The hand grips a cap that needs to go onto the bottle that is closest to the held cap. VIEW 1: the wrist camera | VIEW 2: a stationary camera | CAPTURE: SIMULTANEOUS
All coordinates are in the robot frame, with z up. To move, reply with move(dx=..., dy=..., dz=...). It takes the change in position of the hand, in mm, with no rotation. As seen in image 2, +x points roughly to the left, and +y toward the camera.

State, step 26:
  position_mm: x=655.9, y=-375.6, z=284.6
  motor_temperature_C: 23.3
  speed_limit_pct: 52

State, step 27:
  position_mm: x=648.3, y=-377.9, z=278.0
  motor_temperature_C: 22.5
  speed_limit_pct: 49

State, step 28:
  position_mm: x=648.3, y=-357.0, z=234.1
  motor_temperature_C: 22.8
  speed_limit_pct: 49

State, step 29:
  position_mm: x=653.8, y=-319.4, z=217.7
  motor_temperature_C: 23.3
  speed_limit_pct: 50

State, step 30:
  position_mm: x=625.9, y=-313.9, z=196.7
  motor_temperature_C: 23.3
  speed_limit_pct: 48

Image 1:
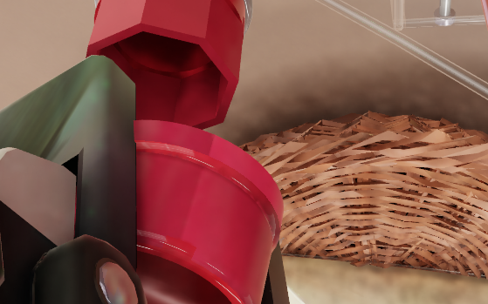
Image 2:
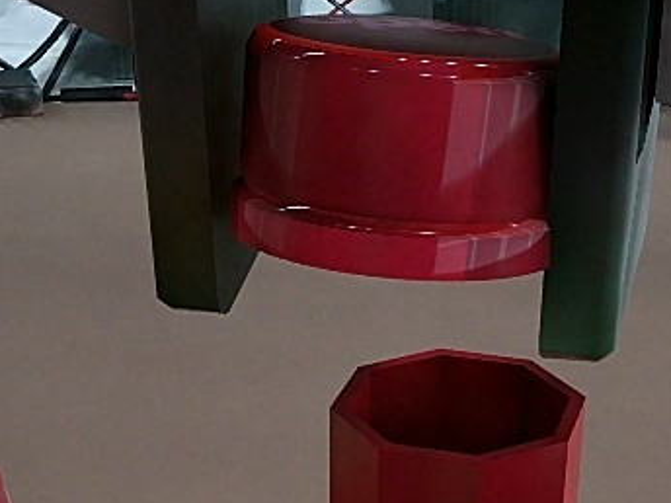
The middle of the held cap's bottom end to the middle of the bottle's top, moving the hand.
move(dx=-6.2, dy=-1.1, dz=-16.4)

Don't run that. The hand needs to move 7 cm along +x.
move(dx=70.0, dy=0.0, dz=0.0)
